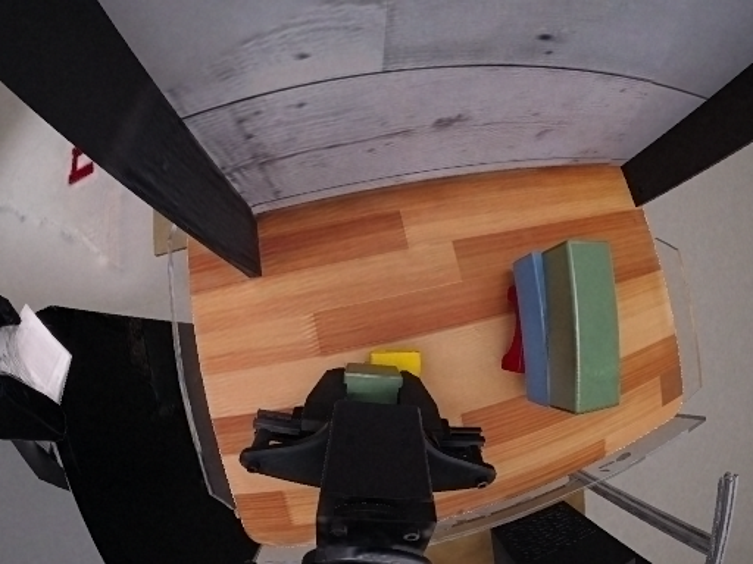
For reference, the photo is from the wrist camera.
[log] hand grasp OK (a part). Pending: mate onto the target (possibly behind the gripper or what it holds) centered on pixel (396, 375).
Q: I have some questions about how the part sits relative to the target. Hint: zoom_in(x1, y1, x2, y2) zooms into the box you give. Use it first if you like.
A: zoom_in(290, 290, 460, 460)
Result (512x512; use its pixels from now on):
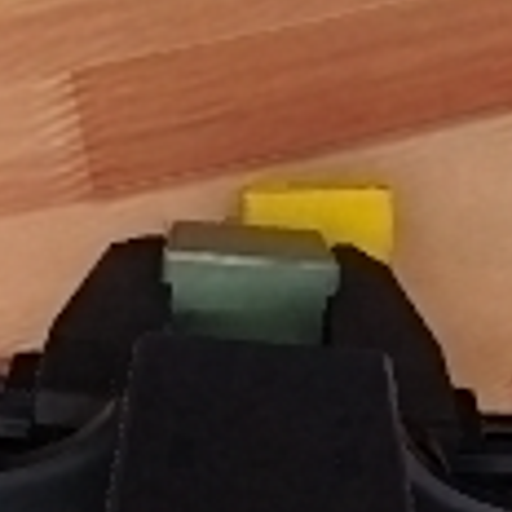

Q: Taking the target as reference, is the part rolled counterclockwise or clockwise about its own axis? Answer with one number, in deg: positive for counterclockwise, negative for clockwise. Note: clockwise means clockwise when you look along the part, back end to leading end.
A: -5

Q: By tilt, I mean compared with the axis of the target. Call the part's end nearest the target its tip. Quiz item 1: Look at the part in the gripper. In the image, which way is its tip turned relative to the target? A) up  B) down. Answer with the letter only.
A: A

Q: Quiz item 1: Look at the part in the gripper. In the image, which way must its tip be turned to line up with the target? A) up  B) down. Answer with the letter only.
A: B

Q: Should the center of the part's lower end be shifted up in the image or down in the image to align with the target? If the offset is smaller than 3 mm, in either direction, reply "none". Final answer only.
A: Up

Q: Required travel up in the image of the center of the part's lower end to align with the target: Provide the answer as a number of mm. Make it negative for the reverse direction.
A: 6.7

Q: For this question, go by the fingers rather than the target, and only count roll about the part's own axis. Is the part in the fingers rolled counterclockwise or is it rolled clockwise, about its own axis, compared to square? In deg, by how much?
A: 1° counterclockwise

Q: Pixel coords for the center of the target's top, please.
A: [319, 259]

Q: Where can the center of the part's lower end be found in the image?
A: [241, 299]

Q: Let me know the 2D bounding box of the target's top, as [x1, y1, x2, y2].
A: [242, 183, 395, 334]

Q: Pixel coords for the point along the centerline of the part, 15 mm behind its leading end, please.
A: [243, 320]

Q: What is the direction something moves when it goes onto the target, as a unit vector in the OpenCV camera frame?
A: [-0.03, 0.17, 0.99]

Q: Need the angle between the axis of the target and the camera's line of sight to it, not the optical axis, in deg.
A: 8

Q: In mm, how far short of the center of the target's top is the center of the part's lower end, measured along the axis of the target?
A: Unclear from nearly end-on: probably 0 to 17 mm. A look from the side would settle it.

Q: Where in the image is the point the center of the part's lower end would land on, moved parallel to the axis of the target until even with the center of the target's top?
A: [241, 293]

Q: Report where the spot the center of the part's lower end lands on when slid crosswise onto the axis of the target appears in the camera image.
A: [323, 263]
